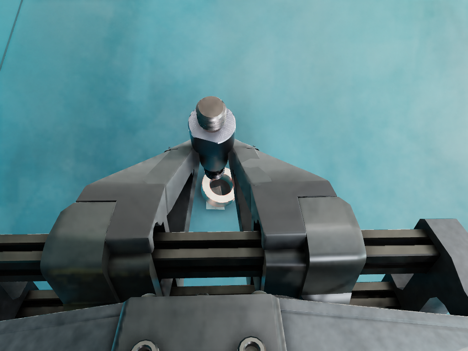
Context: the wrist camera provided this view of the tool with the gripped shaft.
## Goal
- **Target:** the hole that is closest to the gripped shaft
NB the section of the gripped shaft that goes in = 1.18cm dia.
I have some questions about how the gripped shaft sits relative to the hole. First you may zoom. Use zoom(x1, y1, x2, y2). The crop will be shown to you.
zoom(170, 120, 270, 220)
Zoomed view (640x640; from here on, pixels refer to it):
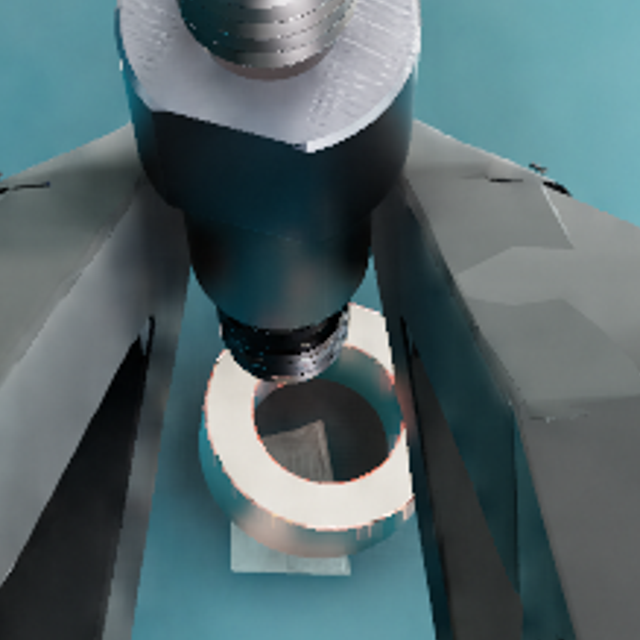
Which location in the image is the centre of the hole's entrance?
(328, 411)
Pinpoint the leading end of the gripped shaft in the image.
(286, 330)
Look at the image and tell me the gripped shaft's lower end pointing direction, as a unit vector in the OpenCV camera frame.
[-0.04, 0.35, 0.93]
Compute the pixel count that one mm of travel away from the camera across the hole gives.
9.1
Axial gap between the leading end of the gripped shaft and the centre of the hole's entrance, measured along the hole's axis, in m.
0.0206 m
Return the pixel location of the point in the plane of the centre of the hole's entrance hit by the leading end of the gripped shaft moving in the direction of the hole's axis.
(265, 412)
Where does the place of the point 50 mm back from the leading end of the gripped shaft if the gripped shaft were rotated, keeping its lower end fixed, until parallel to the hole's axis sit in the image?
(361, 34)
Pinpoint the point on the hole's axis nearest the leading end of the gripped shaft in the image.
(355, 330)
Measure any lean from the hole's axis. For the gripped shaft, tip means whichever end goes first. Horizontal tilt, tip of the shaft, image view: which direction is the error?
Right
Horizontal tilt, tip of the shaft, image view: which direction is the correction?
Left
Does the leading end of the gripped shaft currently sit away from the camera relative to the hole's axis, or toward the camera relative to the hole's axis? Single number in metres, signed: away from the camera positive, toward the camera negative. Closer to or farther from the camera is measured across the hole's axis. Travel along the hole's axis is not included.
-0.0021
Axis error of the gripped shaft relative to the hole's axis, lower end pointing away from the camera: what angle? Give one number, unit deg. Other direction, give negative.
4
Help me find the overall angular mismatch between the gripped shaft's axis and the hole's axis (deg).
7°
